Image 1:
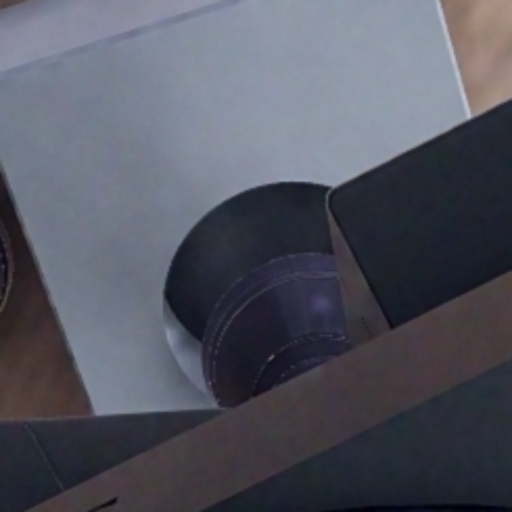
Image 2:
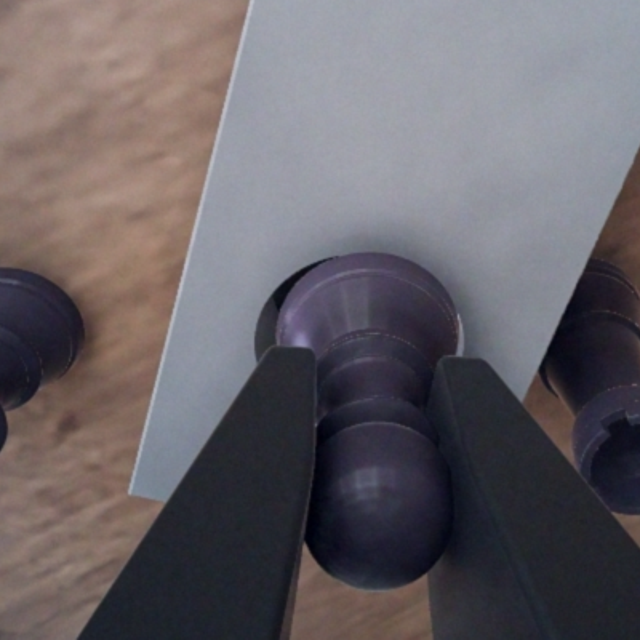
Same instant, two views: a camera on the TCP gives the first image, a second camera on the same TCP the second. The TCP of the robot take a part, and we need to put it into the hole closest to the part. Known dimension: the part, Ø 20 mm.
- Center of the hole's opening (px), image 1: (290, 304)
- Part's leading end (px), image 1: (307, 352)
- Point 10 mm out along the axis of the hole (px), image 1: (302, 340)
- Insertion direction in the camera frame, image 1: [-0.12, -0.32, 0.94]
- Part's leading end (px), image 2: (368, 334)
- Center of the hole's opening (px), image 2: (359, 347)
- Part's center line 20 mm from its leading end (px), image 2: (374, 455)
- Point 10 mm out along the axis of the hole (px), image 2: (358, 402)
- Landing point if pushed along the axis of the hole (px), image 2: (368, 318)
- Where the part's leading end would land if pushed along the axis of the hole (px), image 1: (303, 340)
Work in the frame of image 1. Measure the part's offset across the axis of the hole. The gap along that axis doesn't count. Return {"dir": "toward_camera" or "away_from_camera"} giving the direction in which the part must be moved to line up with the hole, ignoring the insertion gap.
{"dir": "toward_camera"}
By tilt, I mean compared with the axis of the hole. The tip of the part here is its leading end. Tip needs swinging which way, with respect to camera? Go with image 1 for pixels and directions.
Away from the camera.
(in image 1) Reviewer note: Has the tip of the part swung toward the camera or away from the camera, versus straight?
The tip has swung 3.1° toward the camera.
